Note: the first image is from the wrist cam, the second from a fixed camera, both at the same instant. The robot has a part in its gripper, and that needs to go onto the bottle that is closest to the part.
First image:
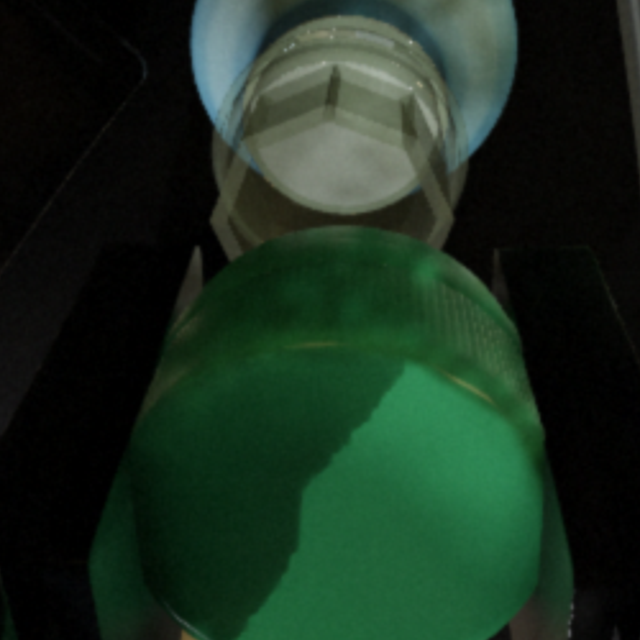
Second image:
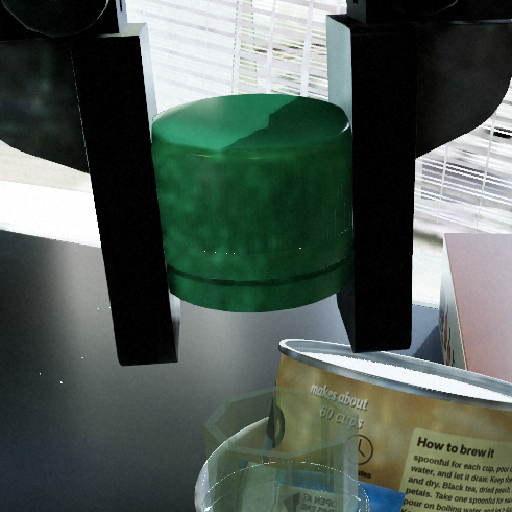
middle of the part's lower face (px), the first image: (345, 390)
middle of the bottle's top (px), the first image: (331, 222)
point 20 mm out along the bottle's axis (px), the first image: (317, 331)
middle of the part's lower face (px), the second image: (258, 269)
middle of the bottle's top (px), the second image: (281, 419)
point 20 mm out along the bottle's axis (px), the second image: (275, 275)
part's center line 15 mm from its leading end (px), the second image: (251, 149)
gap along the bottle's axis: 19.1 mm
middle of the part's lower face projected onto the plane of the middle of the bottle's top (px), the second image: (265, 402)
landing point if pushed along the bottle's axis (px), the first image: (353, 277)

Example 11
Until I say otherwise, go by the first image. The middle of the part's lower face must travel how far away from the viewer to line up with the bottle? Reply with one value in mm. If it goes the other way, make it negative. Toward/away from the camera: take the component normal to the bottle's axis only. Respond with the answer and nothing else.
-5.1

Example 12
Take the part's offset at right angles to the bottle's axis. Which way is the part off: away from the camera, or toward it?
away

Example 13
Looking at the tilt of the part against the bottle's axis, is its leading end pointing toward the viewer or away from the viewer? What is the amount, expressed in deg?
away, 5 deg

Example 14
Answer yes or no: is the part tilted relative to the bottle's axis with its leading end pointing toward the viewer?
no

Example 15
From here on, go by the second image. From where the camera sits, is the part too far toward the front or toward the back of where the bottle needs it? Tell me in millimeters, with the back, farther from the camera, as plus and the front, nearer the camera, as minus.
+5.2 mm
